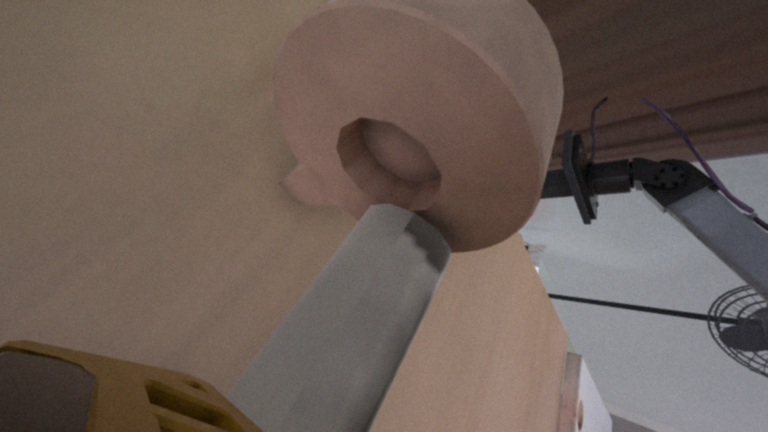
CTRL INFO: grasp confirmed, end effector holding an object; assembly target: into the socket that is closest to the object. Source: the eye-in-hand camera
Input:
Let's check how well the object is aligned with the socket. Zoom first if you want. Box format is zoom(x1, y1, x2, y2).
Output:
zoom(180, 32, 580, 432)
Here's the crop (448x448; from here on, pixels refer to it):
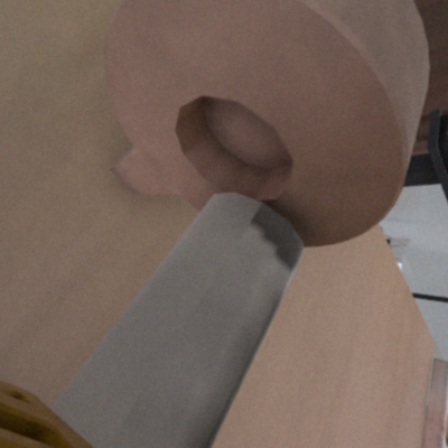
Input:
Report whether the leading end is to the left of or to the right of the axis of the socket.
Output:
Right
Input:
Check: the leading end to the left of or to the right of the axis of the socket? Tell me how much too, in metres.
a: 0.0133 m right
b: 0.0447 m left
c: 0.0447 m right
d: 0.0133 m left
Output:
a
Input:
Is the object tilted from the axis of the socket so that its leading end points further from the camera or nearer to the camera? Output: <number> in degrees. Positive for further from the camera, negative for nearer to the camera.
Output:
0
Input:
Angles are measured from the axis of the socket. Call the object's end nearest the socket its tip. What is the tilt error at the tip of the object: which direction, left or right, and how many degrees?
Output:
Right, 3°
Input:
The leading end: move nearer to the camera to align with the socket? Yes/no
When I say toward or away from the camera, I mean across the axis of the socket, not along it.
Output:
Yes
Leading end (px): (253, 230)
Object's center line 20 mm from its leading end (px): (209, 299)
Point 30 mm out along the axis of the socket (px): (143, 278)
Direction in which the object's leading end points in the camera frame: [0.51, -0.70, 0.49]
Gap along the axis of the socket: 0.0041 m
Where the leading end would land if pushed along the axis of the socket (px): (259, 217)
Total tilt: 3°
